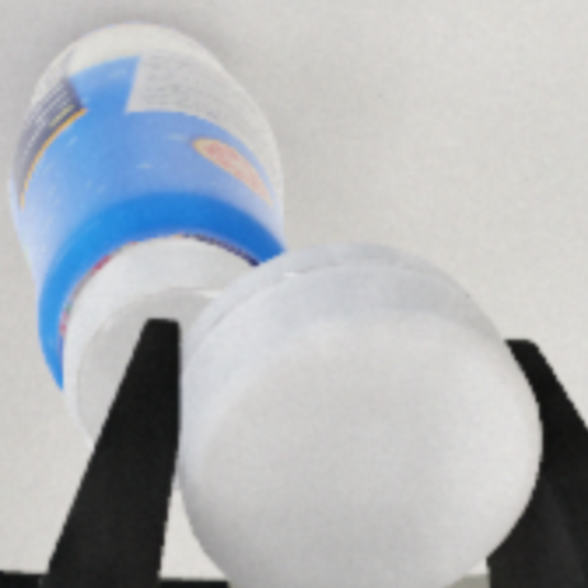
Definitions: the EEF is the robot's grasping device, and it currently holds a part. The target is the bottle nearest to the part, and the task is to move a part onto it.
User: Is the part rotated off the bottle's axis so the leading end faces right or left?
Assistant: Right
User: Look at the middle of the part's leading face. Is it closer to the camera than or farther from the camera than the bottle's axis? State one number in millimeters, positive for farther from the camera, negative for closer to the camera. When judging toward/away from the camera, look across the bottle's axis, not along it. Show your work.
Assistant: Leading end at [334, 393], bottle at [185, 391]
Gap along the axis ≈ 20.0 mm
Pushed straight on, it lands at [303, 333]
Its miss has a component of 15.7 px closer to the camera
Scale that way ≈ 6.48 px/mm
Offset = 15.7 / 6.48 = 2.4 mm
So: -2.4
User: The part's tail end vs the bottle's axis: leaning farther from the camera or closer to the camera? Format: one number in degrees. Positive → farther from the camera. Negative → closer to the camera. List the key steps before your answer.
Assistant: If it were straight, the part would be seen about 28° from end-on
It's seen about 31° from end-on
Its tail end leans 31 - 28 = 3° farther from the camera, so its leading end points closer to the camera
So: 3
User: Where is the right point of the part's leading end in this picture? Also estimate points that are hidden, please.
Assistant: [490, 339]
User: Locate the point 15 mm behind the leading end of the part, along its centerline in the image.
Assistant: [360, 458]
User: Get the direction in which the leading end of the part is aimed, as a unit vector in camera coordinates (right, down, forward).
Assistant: [-0.18, -0.30, 0.94]
